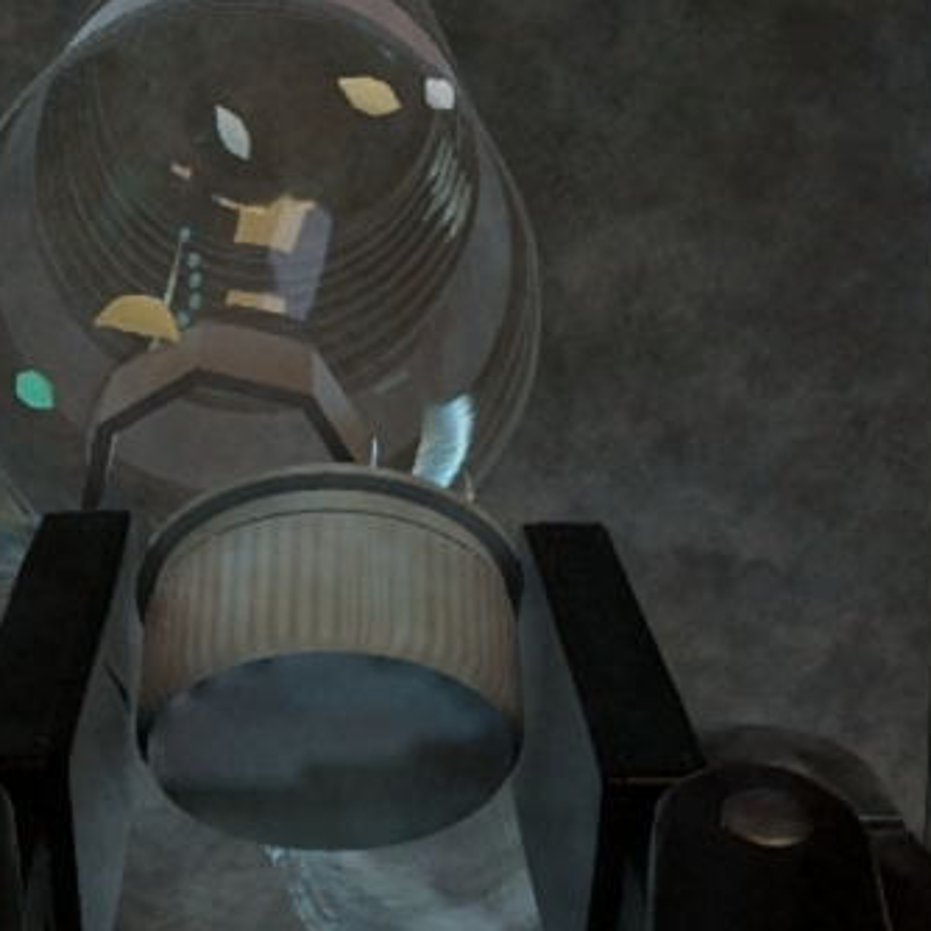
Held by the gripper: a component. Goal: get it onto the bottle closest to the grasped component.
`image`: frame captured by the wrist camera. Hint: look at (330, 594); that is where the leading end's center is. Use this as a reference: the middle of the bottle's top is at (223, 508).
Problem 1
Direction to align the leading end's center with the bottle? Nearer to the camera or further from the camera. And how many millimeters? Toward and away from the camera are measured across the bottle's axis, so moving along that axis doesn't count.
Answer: nearer, 3.4 mm
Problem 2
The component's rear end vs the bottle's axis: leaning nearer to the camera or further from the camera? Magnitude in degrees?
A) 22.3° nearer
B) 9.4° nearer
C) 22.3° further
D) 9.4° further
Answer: C
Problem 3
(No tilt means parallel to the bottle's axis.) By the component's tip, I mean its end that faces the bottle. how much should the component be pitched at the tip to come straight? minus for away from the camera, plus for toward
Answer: -22.3°
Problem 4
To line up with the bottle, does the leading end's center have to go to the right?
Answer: no
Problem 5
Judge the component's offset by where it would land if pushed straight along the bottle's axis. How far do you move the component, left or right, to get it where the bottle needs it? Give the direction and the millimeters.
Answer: 8.9 mm left
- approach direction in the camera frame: [-0.02, -0.50, 0.87]
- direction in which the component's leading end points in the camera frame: [0.00, -0.79, 0.62]
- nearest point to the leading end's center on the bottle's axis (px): (219, 551)
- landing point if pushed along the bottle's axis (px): (329, 549)
